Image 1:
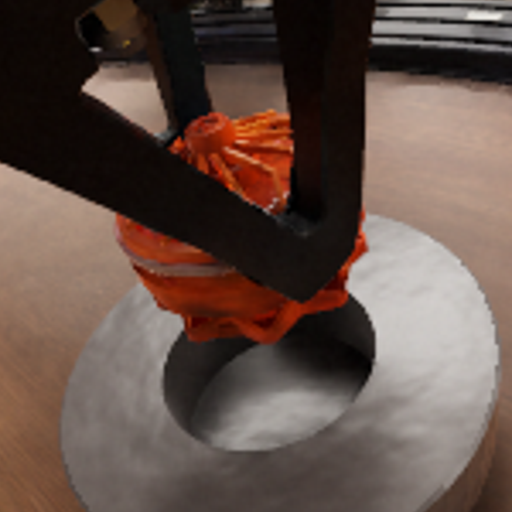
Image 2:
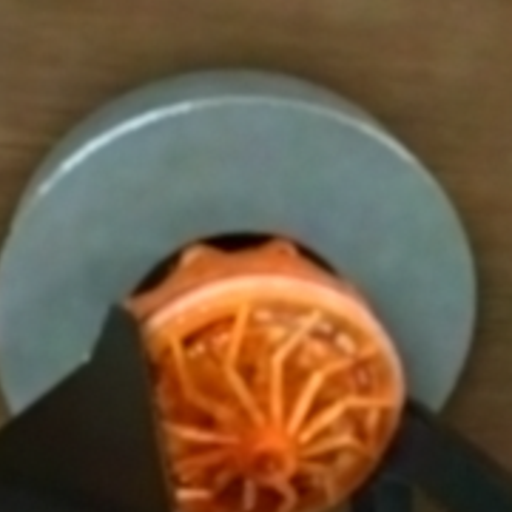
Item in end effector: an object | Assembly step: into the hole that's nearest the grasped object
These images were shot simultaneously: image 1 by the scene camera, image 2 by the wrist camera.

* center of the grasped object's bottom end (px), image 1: [259, 266]
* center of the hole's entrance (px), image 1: [265, 354]
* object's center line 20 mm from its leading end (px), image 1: [233, 192]
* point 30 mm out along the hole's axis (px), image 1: [227, 258]
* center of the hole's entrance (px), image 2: [239, 341]
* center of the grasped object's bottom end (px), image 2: [241, 352]
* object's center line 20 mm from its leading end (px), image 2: [255, 409]
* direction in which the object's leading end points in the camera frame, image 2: [-0.15, -0.32, 0.94]
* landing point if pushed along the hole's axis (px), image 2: [230, 305]
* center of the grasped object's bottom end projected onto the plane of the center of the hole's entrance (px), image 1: [280, 325]
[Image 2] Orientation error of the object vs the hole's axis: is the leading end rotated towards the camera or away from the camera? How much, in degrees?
1 degree away
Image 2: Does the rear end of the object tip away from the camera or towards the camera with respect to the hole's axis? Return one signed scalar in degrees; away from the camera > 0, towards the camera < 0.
-1
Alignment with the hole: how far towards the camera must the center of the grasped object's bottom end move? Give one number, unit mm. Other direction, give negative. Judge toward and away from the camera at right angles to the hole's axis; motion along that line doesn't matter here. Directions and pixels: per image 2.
-9.4
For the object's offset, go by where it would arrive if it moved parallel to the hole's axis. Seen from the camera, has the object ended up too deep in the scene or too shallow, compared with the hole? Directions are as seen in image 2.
Too shallow
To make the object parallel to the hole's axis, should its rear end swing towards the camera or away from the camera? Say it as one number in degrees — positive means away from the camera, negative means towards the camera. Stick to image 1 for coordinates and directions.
-1
